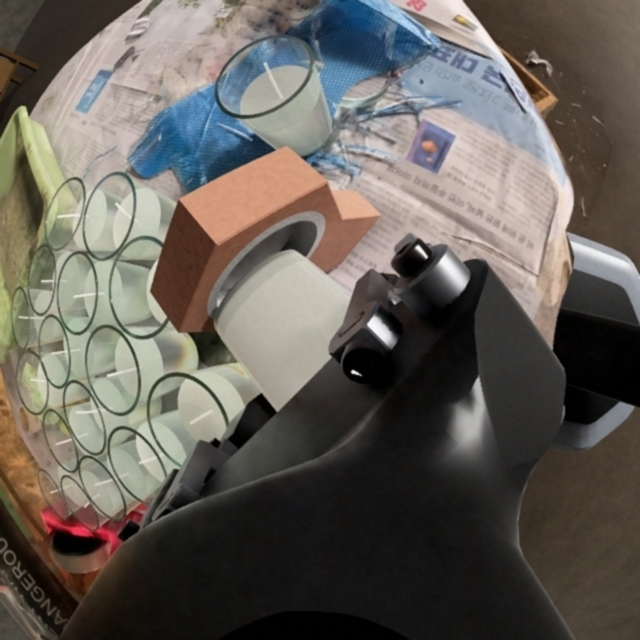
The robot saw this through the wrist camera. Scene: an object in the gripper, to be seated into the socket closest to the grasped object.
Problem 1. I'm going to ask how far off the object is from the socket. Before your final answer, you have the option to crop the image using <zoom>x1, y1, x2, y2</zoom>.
<zoom>180, 130, 440, 390</zoom>
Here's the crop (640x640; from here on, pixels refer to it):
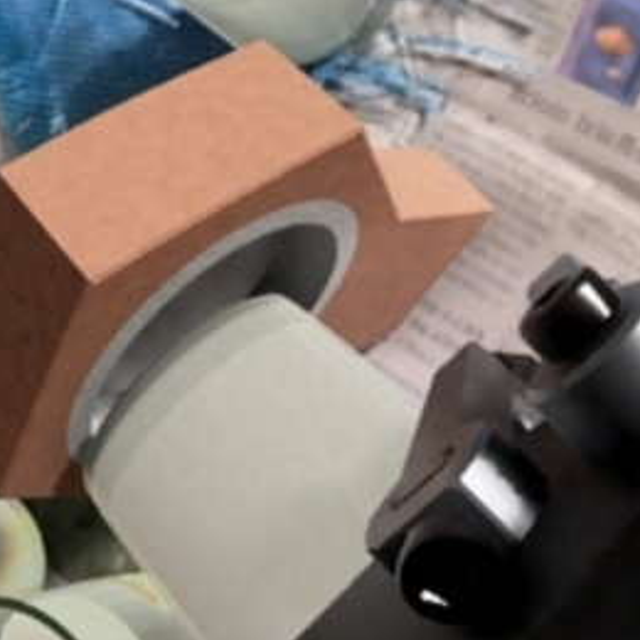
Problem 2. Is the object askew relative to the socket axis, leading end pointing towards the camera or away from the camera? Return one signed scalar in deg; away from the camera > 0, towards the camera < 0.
-1
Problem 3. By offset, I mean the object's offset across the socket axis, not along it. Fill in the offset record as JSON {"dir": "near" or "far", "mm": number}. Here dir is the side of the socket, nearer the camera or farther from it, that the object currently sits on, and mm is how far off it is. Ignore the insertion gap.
{"dir": "far", "mm": 2}
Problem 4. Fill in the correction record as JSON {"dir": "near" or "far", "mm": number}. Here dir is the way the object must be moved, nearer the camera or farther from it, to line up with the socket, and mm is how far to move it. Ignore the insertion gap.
{"dir": "near", "mm": 2}
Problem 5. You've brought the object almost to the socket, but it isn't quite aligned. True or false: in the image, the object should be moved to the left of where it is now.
False
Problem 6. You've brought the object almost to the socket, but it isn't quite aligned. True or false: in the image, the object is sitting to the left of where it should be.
True
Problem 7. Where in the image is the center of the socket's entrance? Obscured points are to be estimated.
(220, 343)
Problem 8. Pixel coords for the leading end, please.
(186, 393)
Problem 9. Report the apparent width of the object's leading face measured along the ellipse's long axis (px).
275
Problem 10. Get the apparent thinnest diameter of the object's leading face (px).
87
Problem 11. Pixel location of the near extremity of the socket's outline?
(181, 288)
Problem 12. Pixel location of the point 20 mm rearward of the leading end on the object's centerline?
(256, 467)
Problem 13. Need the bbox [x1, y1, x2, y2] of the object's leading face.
[78, 289, 286, 489]
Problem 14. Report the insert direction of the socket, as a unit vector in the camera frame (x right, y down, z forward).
[-0.67, -0.73, 0.14]
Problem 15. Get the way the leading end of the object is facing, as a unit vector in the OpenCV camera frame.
[-0.69, -0.71, 0.12]
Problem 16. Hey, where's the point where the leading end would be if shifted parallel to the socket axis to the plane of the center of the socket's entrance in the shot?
(179, 385)
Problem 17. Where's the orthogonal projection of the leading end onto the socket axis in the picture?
(227, 351)
